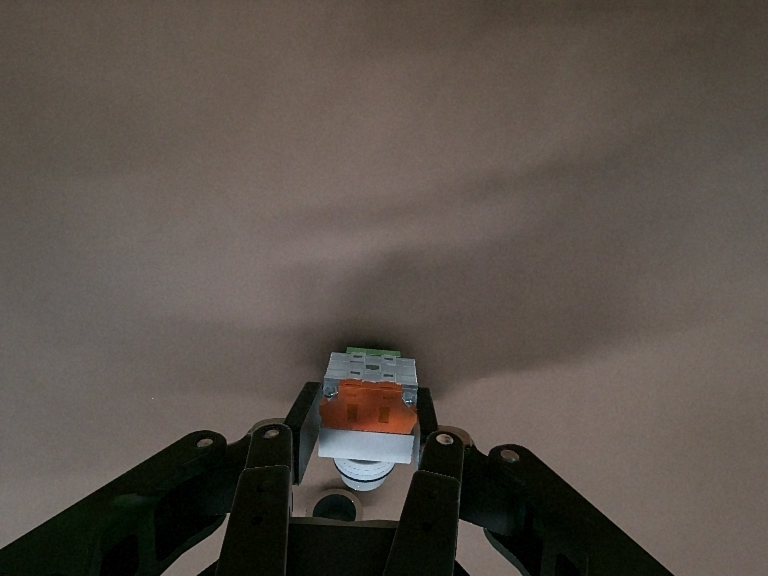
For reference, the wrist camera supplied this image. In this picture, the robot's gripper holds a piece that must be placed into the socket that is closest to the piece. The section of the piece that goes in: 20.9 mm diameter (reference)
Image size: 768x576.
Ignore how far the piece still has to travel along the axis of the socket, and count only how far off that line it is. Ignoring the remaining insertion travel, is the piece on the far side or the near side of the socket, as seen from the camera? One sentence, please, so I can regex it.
It is on the near side.

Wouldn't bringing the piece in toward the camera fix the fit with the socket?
No

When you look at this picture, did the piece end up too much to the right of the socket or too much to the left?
right

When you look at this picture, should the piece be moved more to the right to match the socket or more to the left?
left

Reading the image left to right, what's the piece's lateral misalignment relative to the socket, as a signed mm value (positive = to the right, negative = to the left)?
+12.5 mm
